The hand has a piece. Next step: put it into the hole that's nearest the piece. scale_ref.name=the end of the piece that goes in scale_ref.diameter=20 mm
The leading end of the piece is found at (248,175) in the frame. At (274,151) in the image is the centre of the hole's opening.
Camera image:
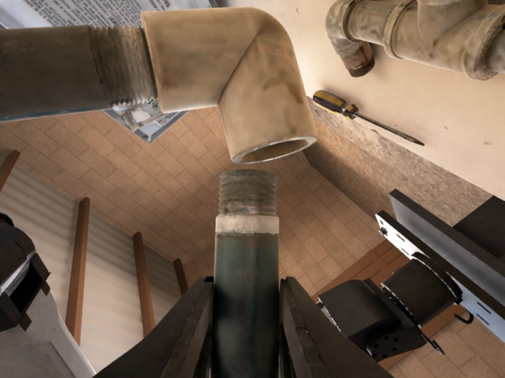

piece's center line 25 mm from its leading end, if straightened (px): (265,246)
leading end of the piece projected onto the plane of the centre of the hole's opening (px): (245,164)
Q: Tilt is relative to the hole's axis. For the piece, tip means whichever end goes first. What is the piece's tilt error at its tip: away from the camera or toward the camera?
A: The tip is off by 6° away from the camera.
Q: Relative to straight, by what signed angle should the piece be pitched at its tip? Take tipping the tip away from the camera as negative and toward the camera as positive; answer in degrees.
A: +6°
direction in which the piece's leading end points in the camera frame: [0.02, -0.99, 0.17]
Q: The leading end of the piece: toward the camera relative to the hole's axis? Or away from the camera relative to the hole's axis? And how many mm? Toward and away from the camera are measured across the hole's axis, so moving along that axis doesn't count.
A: 10 mm away
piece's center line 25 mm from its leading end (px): (246,249)
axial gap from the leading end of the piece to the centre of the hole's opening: 4 mm
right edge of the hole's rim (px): (307,143)
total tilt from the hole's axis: 16 degrees
